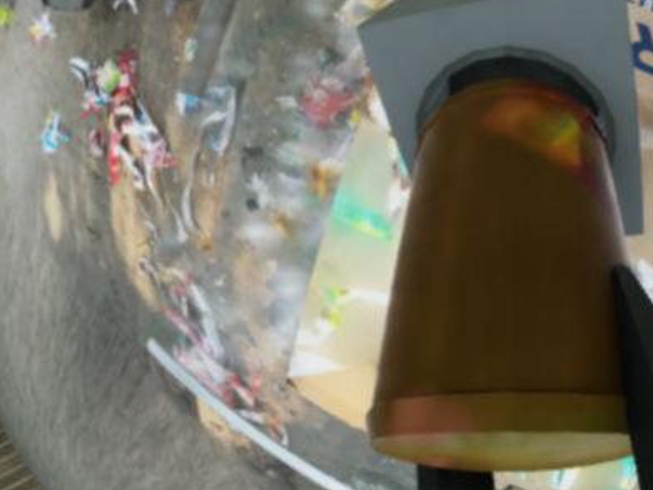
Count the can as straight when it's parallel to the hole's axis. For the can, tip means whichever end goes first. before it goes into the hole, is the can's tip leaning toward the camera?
yes
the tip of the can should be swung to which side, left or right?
right
